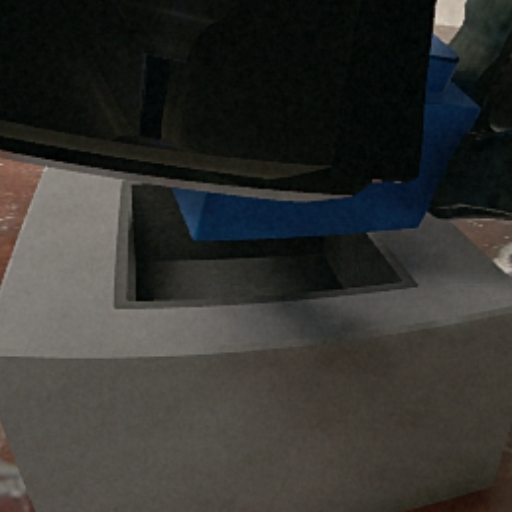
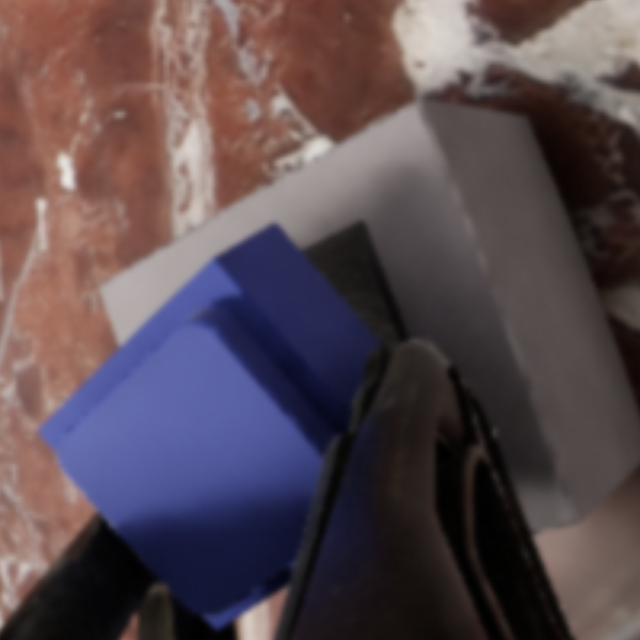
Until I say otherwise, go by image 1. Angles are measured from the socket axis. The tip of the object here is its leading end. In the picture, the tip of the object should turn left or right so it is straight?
right

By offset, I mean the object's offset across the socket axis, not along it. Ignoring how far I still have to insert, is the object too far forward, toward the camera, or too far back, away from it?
It's too far back.

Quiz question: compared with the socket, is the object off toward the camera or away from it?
Away from it

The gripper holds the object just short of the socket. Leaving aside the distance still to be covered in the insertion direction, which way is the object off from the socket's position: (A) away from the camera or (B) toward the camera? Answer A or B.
A

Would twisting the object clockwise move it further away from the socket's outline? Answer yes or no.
No

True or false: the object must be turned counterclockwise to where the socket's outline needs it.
False

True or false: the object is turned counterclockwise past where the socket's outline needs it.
True

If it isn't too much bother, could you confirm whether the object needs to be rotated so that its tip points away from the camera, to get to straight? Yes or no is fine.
No

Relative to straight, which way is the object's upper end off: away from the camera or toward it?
Its upper end is off toward the camera.

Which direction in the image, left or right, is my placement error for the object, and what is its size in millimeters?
Right, 2.6 mm

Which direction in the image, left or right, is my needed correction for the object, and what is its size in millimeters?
Left, 2.6 mm
